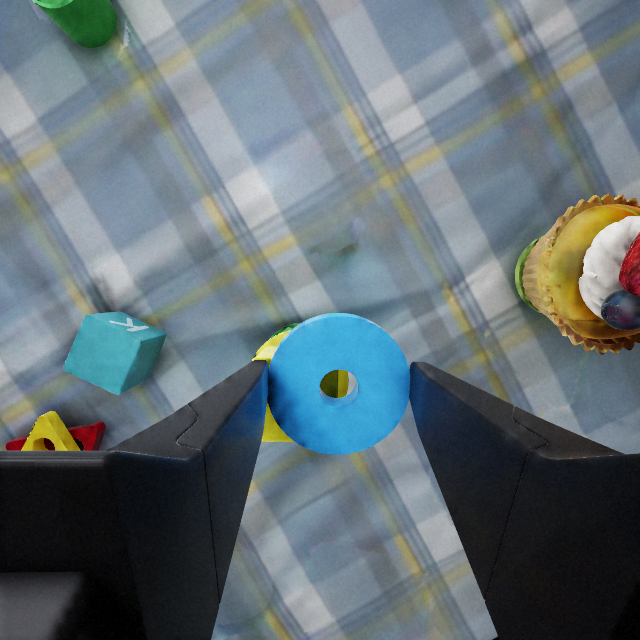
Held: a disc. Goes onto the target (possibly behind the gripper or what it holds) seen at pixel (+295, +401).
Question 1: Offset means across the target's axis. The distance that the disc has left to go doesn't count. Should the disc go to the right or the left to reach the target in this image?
The left

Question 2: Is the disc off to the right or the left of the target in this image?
The right

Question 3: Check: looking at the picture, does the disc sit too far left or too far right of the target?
Too far right

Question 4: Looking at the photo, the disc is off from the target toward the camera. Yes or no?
Yes

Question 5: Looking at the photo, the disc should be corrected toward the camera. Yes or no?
No

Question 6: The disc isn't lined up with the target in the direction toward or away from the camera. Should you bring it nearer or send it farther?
Farther

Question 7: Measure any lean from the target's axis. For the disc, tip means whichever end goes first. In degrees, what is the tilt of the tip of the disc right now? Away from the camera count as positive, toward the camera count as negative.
-6°

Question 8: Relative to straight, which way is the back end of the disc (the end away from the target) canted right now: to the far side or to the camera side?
Far side

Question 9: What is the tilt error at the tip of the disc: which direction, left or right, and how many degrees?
Left, 3°
